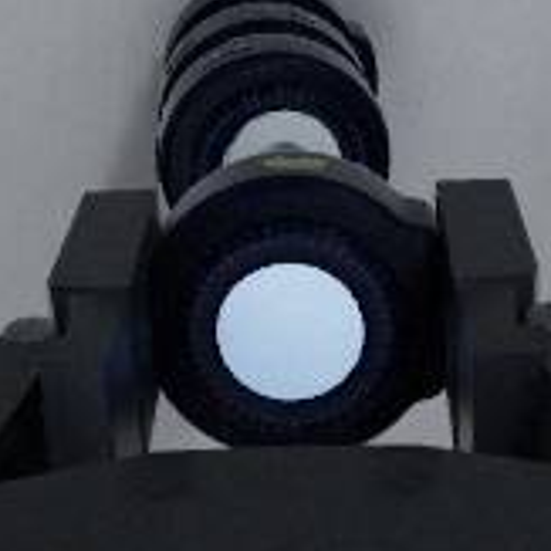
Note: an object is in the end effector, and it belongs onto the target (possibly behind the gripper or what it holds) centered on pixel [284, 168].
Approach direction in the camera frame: [-0.09, -0.33, 0.94]
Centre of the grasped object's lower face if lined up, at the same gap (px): (310, 287)
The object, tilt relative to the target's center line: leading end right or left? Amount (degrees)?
Right, 5°
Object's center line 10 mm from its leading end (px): (300, 323)
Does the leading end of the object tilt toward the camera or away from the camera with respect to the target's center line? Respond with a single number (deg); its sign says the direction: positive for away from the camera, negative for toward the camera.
5
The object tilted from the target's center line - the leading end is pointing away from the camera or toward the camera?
Away
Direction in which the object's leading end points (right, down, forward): [0.01, -0.27, 0.96]
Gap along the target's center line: 35.3 mm
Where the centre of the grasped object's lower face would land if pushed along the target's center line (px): (278, 167)
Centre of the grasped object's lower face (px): (302, 286)
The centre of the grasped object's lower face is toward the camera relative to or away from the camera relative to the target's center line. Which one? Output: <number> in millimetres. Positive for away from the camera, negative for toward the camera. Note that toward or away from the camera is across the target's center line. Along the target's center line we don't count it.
-0.3
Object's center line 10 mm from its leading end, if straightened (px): (311, 329)
